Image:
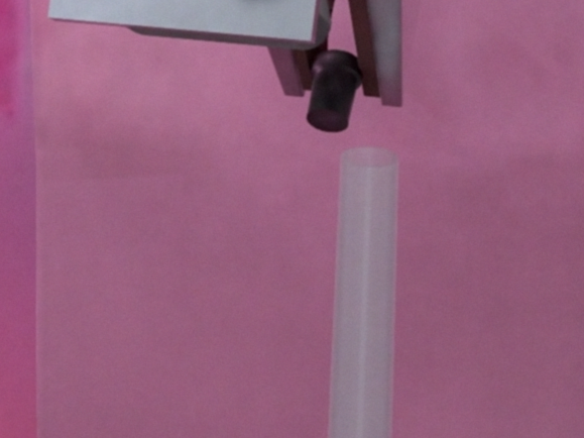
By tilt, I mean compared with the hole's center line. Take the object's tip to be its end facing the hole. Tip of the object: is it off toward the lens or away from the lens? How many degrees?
Toward the lens, 10°
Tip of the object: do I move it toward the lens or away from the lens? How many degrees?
Away from the lens, 10°
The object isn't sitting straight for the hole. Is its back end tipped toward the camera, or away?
Away
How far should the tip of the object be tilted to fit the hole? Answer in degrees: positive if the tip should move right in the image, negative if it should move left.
+7°
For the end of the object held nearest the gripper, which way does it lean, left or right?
right
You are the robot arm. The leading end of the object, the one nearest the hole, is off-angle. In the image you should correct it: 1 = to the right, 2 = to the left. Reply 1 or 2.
1
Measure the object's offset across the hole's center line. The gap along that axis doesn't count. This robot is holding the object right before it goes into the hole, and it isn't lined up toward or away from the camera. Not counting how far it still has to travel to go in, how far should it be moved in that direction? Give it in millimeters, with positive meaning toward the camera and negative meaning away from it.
-7 mm
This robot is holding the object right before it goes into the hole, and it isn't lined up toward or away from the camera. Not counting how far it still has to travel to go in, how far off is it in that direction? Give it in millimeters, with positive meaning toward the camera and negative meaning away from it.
+7 mm
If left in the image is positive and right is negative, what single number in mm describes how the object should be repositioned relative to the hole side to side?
-7 mm
